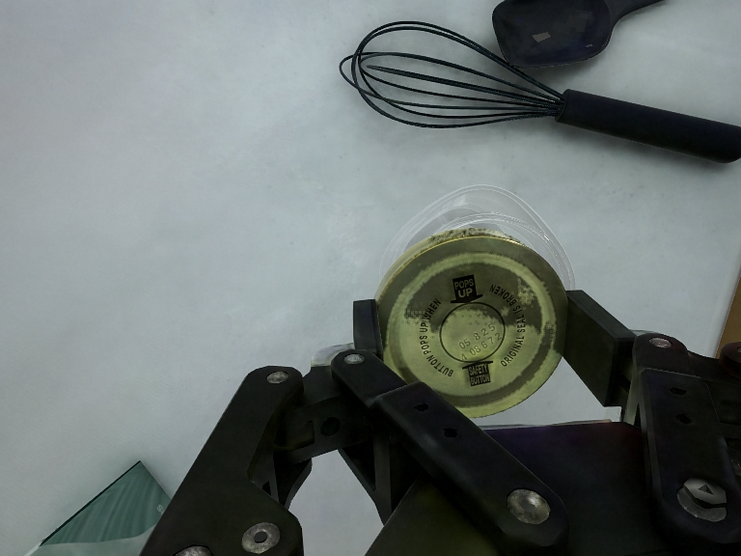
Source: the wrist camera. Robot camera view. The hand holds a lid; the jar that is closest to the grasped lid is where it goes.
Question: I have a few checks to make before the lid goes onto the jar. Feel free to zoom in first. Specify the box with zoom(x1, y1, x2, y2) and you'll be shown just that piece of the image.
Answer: zoom(310, 50, 740, 480)
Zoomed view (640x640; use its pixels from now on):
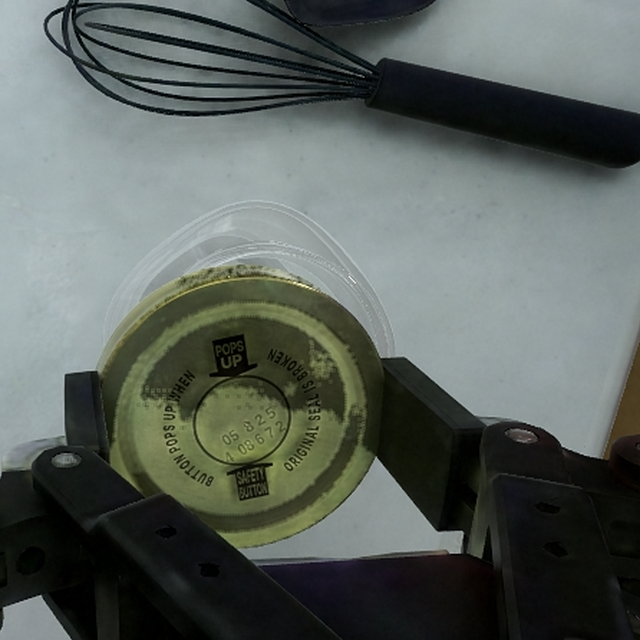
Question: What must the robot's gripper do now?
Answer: Tilt the lid's back end 8° to the left and 12° toward the top of the picture, pivoting on its leading end. Shift the lid 0.011 m to the right and 0.007 m toward the top of the picture. Then guide it straight on.
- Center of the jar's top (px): [268, 364]
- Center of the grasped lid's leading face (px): [230, 402]
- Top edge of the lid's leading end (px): [240, 263]
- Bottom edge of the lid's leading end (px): [221, 526]
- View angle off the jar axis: 11°
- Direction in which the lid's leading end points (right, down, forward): [-0.04, -0.31, 0.95]
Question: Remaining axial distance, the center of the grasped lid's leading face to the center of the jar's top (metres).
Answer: Unclear when looking along the axis: roughly 0.005 to 0.025 m. A look from the side would help.
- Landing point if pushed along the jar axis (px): [224, 391]
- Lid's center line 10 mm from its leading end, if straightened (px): [234, 411]
